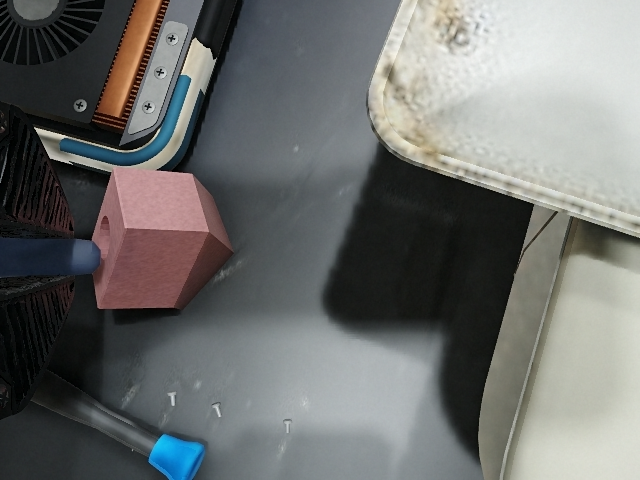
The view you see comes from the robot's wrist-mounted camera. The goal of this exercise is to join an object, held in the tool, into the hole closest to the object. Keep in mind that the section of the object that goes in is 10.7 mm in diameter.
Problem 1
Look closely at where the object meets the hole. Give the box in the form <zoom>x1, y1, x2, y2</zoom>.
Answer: <zoom>0, 180, 160, 340</zoom>
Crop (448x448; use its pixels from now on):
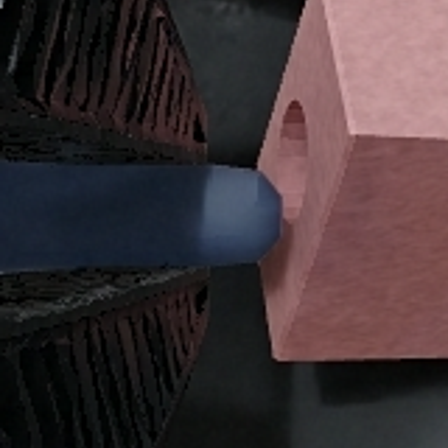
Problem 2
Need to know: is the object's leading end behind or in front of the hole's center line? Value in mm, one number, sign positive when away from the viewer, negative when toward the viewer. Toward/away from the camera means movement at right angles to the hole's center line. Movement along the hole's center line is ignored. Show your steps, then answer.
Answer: Leading end at [281, 216], hole at [292, 161]
Gap along the axis ≈ 1.6 mm
Pushed straight in, it lands at [297, 216]
Its miss has a component of 6.7 px toward the viewer
Scale that way ≈ 2.33 px/mm
Offset = 6.7 / 2.33 = 2.9 mm
=> -2.9
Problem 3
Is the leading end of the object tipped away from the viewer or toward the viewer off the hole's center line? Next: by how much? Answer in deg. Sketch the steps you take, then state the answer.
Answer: If it were straight, the object would be seen about 77° from end-on
It's seen about 96° from end-on
Its back end leans 96 - 77 = 19° away from the viewer, so its leading end points toward the viewer
=> toward, 19°
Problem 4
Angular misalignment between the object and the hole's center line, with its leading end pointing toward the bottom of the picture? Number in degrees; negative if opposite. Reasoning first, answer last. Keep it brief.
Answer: Leading end at [281, 216]
20 mm back along its center line: [73, 214]
If it were straight, that would be at [71, 211]
The difference has a component of 3.9 px toward the bottom of the picture
At about 10.08 px/mm, that's 3.9 / 10.08 = 0.4 mm
Its back end leans asin(0.4 / 20) = 1° that way, so its leading end points toward the top of the picture
=> -1
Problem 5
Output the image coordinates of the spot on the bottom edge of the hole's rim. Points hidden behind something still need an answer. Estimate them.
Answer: [290, 223]
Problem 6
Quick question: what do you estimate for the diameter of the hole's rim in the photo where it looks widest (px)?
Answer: 123 px
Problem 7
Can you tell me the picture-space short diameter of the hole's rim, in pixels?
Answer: 30 px
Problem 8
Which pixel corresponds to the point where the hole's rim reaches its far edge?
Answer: [277, 161]
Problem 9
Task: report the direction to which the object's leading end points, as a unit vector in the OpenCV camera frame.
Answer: [0.98, 0.01, 0.22]
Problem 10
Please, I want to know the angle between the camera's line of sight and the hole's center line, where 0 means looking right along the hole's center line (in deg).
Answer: 77°
